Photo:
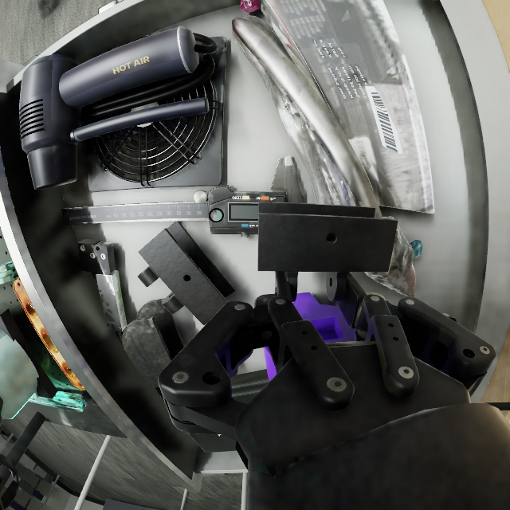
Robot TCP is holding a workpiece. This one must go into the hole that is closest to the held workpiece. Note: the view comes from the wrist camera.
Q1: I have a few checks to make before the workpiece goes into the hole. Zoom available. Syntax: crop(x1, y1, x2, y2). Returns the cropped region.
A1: crop(150, 180, 400, 430)
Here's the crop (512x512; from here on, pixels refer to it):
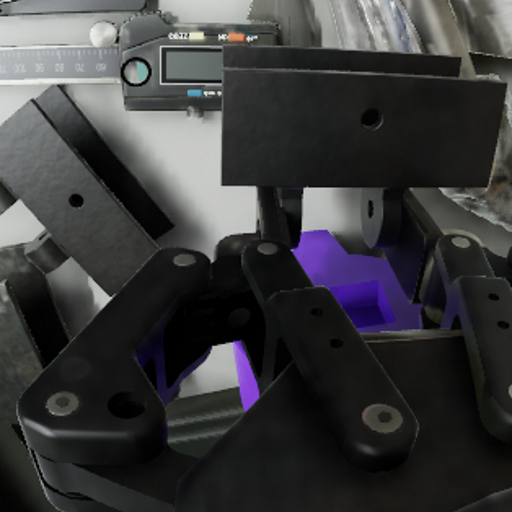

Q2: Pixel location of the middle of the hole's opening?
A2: (335, 308)

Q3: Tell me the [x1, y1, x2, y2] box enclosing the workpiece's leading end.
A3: [271, 232, 389, 253]

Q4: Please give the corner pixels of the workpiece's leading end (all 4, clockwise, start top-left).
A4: (271, 233), (379, 232), (389, 252), (274, 253)

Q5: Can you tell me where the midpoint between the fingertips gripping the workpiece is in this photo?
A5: (331, 207)

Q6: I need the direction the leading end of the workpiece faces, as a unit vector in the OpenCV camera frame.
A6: [-0.02, 0.93, 0.38]

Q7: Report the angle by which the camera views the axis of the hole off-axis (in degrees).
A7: 53°

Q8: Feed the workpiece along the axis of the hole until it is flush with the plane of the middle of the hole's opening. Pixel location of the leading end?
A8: (333, 315)

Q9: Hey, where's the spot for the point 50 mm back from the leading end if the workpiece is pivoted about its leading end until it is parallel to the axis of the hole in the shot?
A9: (318, 86)

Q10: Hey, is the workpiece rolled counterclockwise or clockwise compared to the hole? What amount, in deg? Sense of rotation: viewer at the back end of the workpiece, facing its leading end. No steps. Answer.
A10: 0°

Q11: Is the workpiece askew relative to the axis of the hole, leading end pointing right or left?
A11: Left

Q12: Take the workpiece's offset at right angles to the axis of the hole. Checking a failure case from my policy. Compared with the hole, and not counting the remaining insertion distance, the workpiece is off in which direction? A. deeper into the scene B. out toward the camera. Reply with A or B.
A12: B

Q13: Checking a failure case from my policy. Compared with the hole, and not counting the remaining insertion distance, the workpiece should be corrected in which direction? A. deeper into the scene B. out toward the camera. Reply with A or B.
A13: A

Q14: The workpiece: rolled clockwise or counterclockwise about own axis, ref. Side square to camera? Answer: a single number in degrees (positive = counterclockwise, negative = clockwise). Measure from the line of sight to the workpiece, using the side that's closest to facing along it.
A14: 14
